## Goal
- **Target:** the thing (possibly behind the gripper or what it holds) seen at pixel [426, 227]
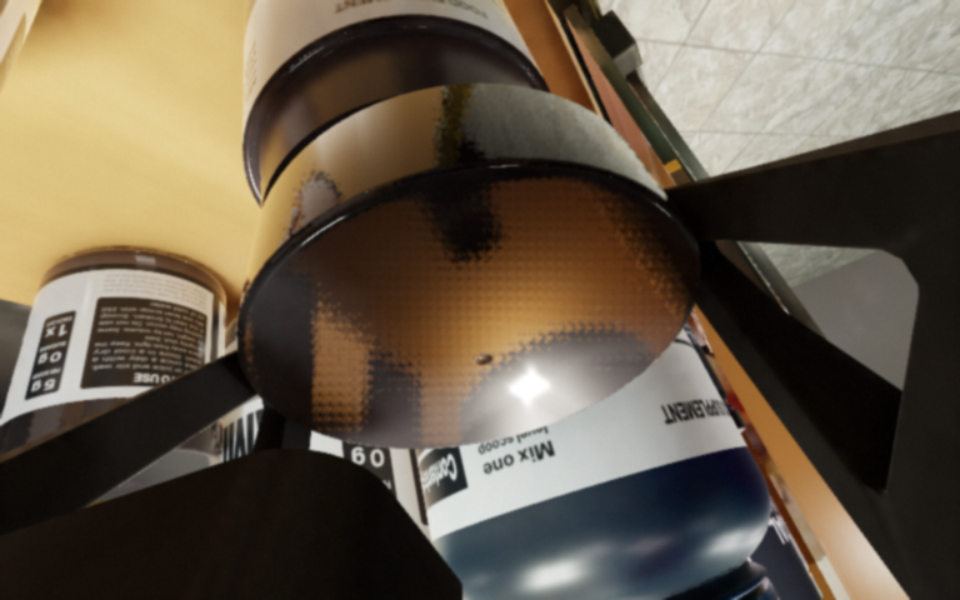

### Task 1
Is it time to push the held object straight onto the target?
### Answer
No. Swing the held object's back end 3° to the right and 10° away from the viewer, pivoting on its leading end. Shift the held object 6 mm to the left and 7 mm away from the viewer. Then push it straight on.
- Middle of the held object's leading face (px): (464, 275)
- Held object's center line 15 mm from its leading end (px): (475, 323)
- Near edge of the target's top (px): (386, 96)
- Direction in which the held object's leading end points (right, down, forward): [-0.18, -0.75, 0.63]
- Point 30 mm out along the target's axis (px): (449, 319)
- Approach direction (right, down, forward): [-0.25, -0.84, 0.48]
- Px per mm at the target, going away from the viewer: 2.3
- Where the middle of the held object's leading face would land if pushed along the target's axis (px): (445, 206)
